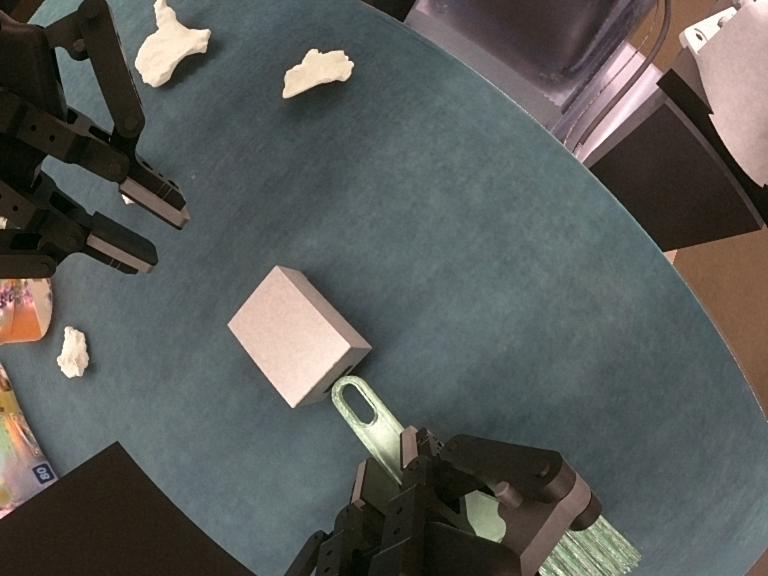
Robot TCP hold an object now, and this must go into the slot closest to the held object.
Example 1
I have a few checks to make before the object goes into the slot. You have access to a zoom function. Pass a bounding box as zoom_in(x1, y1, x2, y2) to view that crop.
zoom_in(280, 330, 430, 480)
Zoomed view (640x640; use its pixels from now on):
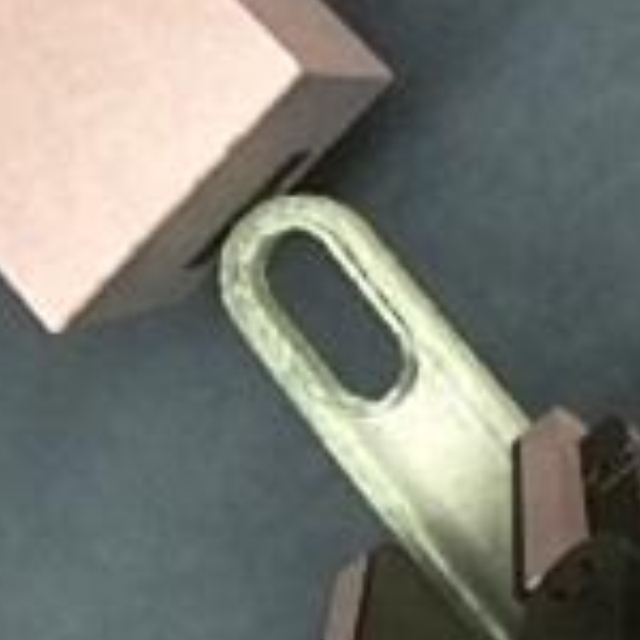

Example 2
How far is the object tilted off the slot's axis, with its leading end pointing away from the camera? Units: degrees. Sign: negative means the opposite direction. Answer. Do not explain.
1

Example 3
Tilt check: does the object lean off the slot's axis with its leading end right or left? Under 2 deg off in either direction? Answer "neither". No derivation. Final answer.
right

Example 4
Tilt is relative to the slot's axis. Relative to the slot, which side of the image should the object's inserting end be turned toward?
Left

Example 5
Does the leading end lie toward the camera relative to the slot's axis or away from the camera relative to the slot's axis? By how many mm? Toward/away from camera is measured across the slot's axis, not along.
Unclear from this view: probably between 6.0 mm toward and 5.0 mm away. A closer look or another angle would help.

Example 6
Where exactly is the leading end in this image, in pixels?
[254, 212]

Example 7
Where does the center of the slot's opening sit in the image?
[247, 211]

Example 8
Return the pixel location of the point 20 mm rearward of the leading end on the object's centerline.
[348, 336]

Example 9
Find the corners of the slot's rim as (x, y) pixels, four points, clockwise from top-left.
[293, 152], [314, 151], [204, 265], [179, 271]

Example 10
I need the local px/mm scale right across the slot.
7.6

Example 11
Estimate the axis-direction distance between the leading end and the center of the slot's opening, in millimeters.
1.4

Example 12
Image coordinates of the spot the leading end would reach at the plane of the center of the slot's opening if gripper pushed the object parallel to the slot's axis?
[247, 205]
